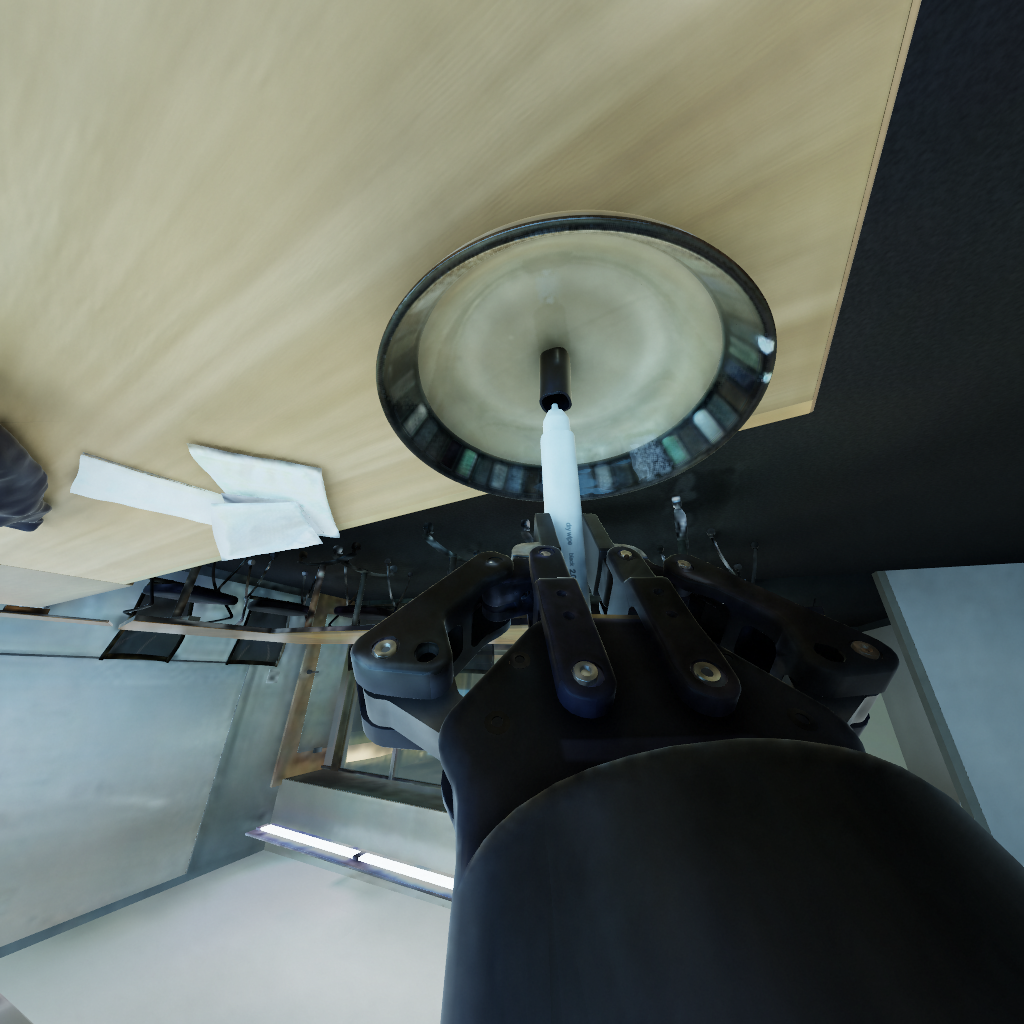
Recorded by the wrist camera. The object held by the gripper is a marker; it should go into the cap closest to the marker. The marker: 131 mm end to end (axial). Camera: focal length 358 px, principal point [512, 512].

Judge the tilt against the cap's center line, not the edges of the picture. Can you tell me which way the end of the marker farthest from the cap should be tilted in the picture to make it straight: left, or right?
Left

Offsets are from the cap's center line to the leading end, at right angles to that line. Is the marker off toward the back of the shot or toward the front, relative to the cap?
Toward the front

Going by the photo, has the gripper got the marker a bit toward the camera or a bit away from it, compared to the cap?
A bit toward the camera, 2 mm.

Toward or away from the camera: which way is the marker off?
Toward the camera
